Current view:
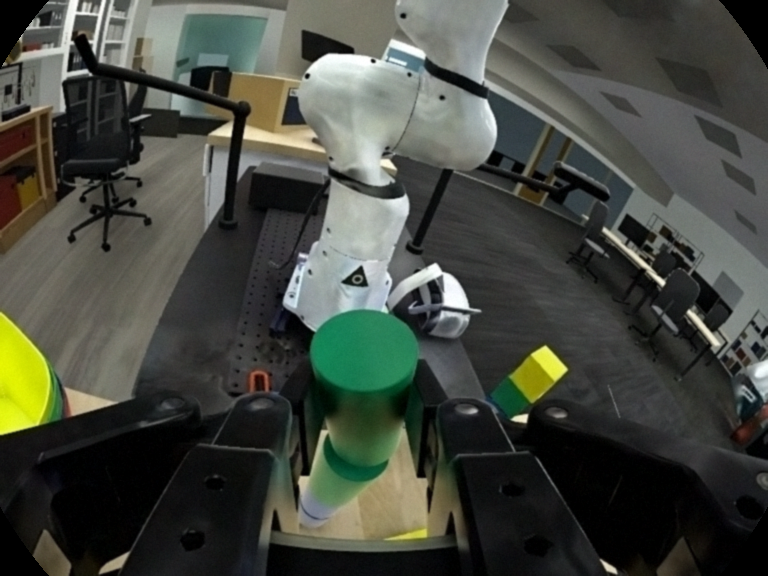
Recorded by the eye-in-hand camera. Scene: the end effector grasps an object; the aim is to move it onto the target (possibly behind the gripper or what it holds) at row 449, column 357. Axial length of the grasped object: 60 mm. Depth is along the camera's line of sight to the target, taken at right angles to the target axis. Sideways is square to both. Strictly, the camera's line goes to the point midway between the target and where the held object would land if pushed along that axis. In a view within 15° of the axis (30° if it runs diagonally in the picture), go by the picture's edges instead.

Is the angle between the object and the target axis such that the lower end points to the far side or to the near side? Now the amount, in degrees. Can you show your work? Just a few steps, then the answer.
Lower end at [365, 434]
50 mm back along its center line: [364, 366]
If it were straight, that would be at [409, 366]
The difference has a component of 19.4 px to the near side
At about 2.49 px/mm, that's 19.4 / 2.49 = 7.8 mm
Its rear end leans asin(7.8 / 50) = 9° that way, so its lower end points to the far side
Answer: far side, 9°
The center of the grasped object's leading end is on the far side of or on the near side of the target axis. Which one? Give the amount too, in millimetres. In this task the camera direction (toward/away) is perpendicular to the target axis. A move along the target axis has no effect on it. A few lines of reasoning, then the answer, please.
Lower end at [365, 434], target at [357, 449]
Gap along the axis ≈ 6.4 mm
Pushed straight on, it lands at [361, 440]
Its miss has a component of 10.0 px to the far side
Scale that way ≈ 1.99 px/mm
Offset = 10.0 / 1.99 = 5.0 mm
Answer: far side, 5.0 mm
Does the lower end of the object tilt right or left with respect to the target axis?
right
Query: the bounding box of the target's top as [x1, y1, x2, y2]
[324, 420, 389, 481]
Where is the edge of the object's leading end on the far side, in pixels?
[381, 409]
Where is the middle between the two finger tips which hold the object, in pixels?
[364, 385]
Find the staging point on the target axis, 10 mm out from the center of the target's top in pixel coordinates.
[363, 441]
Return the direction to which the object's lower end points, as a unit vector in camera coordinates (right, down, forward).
[-0.04, 0.78, 0.62]
